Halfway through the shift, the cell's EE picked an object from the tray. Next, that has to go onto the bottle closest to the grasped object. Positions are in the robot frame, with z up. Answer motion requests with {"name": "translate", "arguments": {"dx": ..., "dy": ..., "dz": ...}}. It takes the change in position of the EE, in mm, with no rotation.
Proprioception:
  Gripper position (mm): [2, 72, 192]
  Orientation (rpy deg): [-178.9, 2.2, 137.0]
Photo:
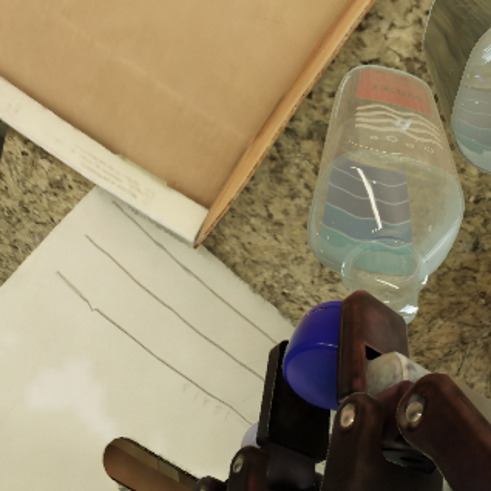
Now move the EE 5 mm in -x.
{"name": "translate", "arguments": {"dx": -5, "dy": 0, "dz": 0}}
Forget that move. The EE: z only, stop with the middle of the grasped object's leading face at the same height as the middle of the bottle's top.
{"name": "translate", "arguments": {"dx": 0, "dy": 0, "dz": -14}}
